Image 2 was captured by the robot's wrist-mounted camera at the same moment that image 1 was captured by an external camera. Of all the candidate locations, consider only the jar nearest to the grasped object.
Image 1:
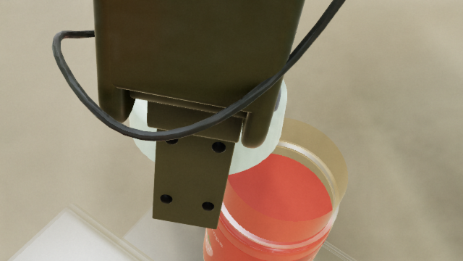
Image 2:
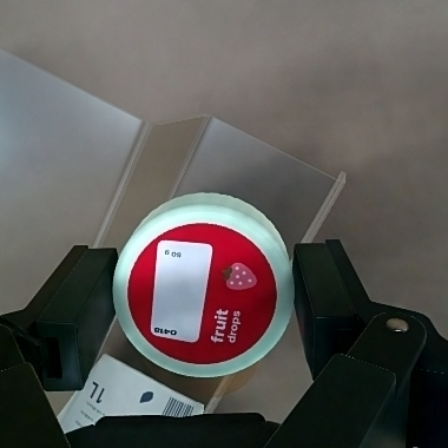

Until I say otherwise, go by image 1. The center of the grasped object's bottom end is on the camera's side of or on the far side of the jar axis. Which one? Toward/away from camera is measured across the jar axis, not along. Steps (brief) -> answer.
Image 1: leading end at (206, 121), jar at (286, 164)
Image 2: leading end at (206, 273), jar at (198, 342)
Let g be the gap along the axis, d the offset away from image 1's camera, and s the offset to the right in image 1
s ≈ -32.7 mm
In image 1 it looks 4.4 mm out along the axis: 0.62 g + 0.78 d + 0.12 s = 4.4
In image 2 it looks -5.0 mm across the axis (right is positive): 0.97 d + 0.25 s = -5.0
Solving: g = 9.3 mm, d = 3.3 mm
Answer: Far side
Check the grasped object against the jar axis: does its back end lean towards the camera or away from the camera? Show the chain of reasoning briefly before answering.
If it were straight, the grasped object would be seen about 41° from end-on
It's seen about 49° from end-on
Its back end leans 49 - 41 = 8° away from the camera, so its leading end points towards the camera
Answer: Away
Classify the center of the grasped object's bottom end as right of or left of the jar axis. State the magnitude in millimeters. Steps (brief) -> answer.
Leading end at (206, 121), jar at (286, 164)
Gap along the axis ≈ 9.5 mm
Pushed straight on, it lands at (204, 137)
Its miss has a component of 86.0 px left
Scale that way ≈ 2.63 px/mm
Offset = 86.0 / 2.63 = 32.7 mm
Answer: Left, 32.7 mm
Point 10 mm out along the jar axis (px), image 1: (292, 148)
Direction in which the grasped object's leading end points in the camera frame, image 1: [-0.07, 0.74, 0.67]
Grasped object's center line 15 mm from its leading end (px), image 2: (203, 292)
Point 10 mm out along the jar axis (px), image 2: (192, 358)
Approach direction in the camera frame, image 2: [0.13, -0.23, 0.96]
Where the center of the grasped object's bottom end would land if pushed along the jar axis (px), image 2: (211, 261)
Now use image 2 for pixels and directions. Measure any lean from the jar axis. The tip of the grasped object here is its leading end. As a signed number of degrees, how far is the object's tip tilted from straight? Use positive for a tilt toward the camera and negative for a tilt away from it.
-7°
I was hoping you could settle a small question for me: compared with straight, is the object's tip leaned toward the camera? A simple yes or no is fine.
No
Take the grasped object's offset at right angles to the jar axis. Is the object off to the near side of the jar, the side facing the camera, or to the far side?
near
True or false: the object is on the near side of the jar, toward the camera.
True
